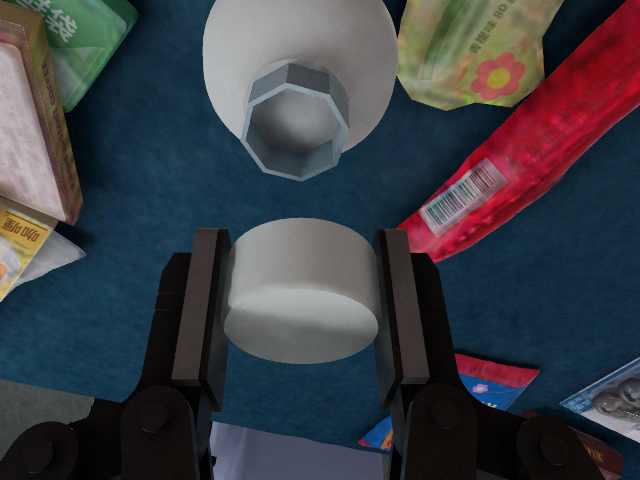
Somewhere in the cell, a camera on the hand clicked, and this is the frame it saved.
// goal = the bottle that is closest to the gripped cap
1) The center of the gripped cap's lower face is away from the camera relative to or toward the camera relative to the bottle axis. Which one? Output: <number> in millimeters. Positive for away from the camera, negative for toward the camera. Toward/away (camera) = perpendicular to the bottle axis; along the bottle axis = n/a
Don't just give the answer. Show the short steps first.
Leading end at [302, 266], bottle at [294, 135]
Gap along the axis ≈ 35.5 mm
Pushed straight on, it lands at [306, 184]
Its miss has a component of 47.8 px away from the camera
Scale that way ≈ 3.0 px/mm
Offset = 47.8 / 3.0 = 15.9 mm
So: 15.9

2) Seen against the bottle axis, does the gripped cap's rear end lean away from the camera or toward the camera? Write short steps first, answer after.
If it were straight, the gripped cap would be seen about 44° from end-on
It's seen about 54° from end-on
Its rear end leans 54 - 44 = 10° away from the camera, so its leading end points toward the camera
So: away
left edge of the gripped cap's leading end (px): [228, 263]
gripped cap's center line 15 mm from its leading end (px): [301, 320]
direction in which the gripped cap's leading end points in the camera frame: [0.00, -0.78, 0.63]
